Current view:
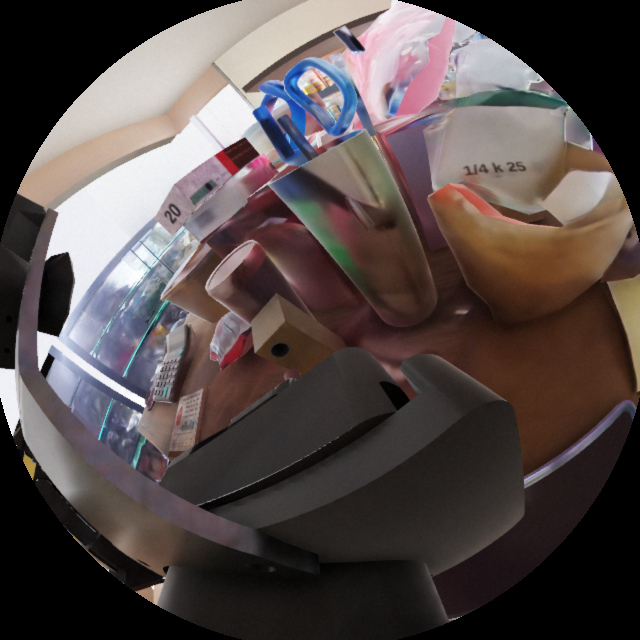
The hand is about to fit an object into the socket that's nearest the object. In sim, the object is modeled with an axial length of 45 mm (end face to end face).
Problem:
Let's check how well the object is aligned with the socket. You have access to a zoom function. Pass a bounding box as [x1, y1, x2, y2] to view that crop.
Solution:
[250, 310, 350, 410]
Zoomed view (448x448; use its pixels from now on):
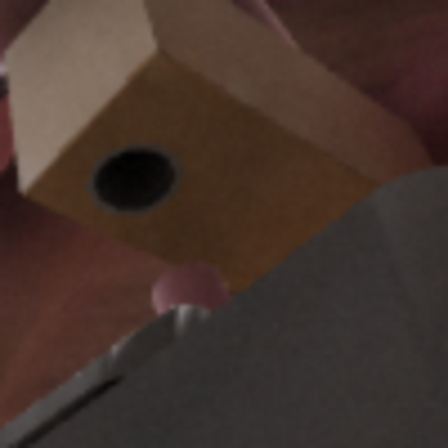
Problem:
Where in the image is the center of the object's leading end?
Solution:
(186, 286)
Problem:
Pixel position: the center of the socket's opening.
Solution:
(134, 180)
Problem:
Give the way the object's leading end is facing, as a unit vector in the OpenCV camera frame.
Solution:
[-0.41, -0.59, 0.69]
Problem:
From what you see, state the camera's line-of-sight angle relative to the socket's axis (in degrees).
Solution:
43
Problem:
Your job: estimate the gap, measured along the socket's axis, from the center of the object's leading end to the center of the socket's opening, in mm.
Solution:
15
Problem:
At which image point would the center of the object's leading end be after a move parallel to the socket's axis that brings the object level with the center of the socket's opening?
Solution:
(163, 210)
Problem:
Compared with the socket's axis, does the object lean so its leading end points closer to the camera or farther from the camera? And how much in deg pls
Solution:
4° closer
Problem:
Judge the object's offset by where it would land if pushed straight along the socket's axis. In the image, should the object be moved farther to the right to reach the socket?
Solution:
No
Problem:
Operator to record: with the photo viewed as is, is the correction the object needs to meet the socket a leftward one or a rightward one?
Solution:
Leftward
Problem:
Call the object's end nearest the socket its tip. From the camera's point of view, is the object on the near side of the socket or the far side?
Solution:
The far side.
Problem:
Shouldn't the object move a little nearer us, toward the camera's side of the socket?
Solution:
Yes
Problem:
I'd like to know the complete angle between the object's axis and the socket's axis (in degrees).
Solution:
8
